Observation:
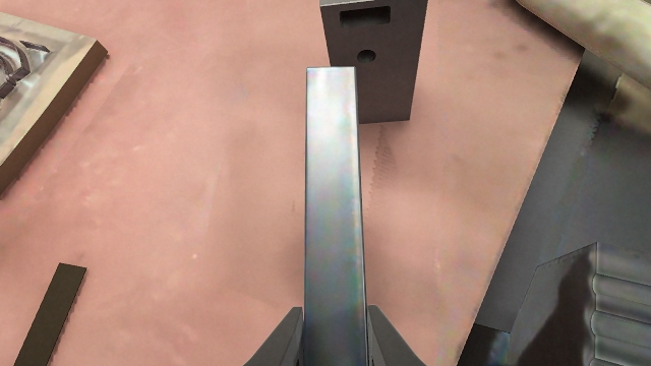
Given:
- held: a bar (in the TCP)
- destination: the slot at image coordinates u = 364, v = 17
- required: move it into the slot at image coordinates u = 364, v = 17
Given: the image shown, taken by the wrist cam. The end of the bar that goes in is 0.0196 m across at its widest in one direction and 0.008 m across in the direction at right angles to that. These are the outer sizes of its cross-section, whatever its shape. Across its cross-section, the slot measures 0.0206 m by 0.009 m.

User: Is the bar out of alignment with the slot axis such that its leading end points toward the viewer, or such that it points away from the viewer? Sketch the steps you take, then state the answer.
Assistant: If it were straight, the bar would be seen about 50° from end-on
It's seen about 54° from end-on
Its back end leans 54 - 50 = 4° away from the viewer, so its leading end points toward the viewer
=> Toward

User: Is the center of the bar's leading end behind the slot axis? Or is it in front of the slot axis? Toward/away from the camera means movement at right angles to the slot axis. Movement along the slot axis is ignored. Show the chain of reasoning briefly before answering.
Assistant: Leading end at (331, 71), slot at (364, 17)
Gap along the axis ≈ 23.3 mm
Pushed straight in, it lands at (330, 27)
Its miss has a component of 6.9 px away from the viewer
Scale that way ≈ 1.91 px/mm
Offset = 6.9 / 1.91 = 3.6 mm
=> Behind

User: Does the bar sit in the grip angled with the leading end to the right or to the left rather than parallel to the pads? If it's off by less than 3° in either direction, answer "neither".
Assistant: neither

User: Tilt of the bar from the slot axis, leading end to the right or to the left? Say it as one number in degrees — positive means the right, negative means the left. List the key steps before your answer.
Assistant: Leading end at (331, 71)
50 mm back along its center line: (333, 191)
If it were straight, that would be at (333, 188)
The difference has a component of 0.5 px to the left
At about 2.87 px/mm, that's 0.5 / 2.87 = 0.2 mm
Its back end leans asin(0.2 / 50) = 0° that way
=> 0

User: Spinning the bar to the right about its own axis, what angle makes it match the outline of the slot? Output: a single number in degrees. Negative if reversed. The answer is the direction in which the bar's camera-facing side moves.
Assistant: -7

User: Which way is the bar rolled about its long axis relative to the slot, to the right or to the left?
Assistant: Right

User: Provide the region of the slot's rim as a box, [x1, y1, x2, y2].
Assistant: [338, 5, 390, 28]

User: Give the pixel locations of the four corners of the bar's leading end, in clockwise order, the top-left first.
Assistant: (305, 65), (356, 64), (355, 77), (307, 77)

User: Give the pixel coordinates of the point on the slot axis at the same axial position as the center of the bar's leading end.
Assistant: (367, 62)

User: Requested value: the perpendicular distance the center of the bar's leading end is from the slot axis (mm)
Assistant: 14.9 mm
